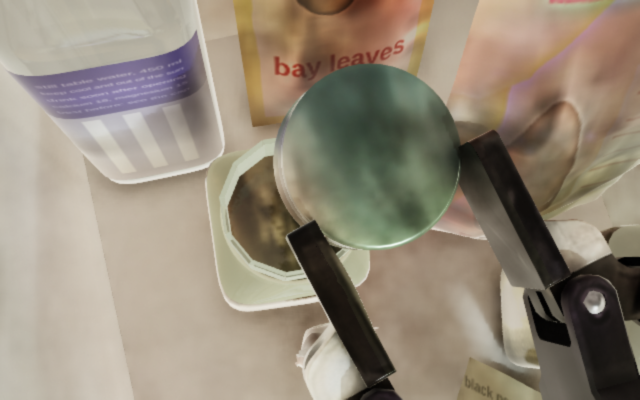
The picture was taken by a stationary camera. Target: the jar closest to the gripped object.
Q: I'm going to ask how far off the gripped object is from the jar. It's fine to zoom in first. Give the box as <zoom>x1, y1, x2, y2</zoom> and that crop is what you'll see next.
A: <zoom>210, 0, 590, 380</zoom>
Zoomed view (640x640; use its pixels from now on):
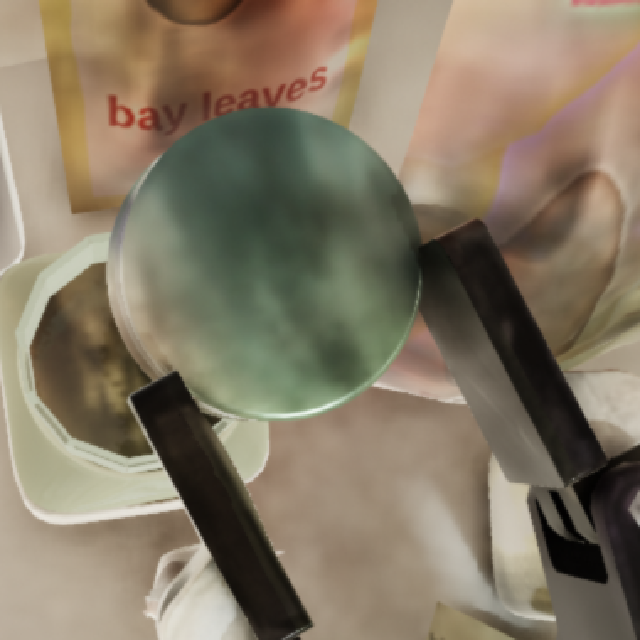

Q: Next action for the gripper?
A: Tilt the gripped object's tail end 6° left and 11° up in the image, pivoting on its bottom. Move the gripped object 16.5 mm left and 9.3 mm down in the image. Then guide it straight on.
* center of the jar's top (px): (138, 344)
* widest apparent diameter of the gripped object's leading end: 295 px
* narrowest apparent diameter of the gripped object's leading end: 279 px
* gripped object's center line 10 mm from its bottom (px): (266, 268)

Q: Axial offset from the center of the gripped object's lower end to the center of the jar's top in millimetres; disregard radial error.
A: Can't tell exactly from nearly end-on: roughly 7 to 25 mm. A side view would help.
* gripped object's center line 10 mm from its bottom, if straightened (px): (259, 255)
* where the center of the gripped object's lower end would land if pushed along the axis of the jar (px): (241, 289)
